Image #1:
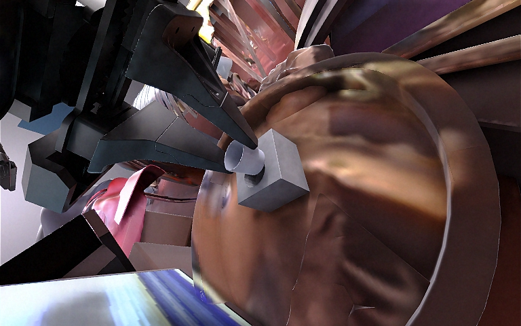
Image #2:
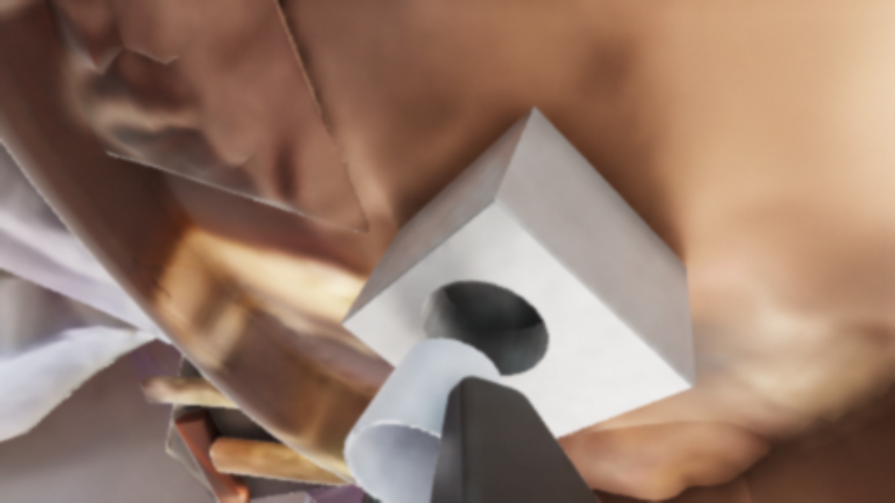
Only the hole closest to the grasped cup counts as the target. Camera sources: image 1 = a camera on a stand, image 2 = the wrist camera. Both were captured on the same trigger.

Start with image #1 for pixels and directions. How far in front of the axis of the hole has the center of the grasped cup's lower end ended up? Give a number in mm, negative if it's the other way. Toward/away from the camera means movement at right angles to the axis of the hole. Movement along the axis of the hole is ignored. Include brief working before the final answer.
Image #1: leading end at (256, 162), hole at (254, 172)
Image #2: leading end at (452, 378), hole at (483, 331)
Let g be the gap along the axis, d the offset away from image #1's camera, and s the offset downward in image #1
s ≈ -7.2 mm
In image #1 it looks 1.3 mm out along the axis: 0.79 g + 0.61 d + 0.02 s = 1.3
In image #2 it looks -2.5 mm across the axis (right is positive): 0.97 d - 0.25 s = -2.5
Solving: g = 5.3 mm, d = -4.4 mm
=> 4.4
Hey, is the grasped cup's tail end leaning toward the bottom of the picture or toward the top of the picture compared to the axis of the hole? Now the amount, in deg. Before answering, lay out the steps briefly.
Leading end at (256, 162)
10 mm back along its center line: (245, 158)
If it were straight, that would be at (245, 157)
The difference has a component of 1.3 px toward the bottom of the picture
At about 1.5 px/mm, that's 1.3 / 1.5 = 0.9 mm
Its tail end leans asin(0.9 / 10) = 5° that way, so its leading end points toward the top of the picture
=> down, 5°
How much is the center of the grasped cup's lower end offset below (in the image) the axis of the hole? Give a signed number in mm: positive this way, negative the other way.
-7.2
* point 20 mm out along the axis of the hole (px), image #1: (232, 163)
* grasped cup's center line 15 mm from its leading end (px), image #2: (423, 449)
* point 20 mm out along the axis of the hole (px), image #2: (449, 430)
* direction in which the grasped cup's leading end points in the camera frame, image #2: [0.29, -0.51, 0.81]
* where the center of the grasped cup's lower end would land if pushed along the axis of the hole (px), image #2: (460, 356)
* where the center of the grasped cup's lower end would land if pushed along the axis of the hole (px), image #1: (261, 165)
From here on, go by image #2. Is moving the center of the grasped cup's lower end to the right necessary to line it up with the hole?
yes
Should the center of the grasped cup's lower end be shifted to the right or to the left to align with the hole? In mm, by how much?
right, 2.3 mm
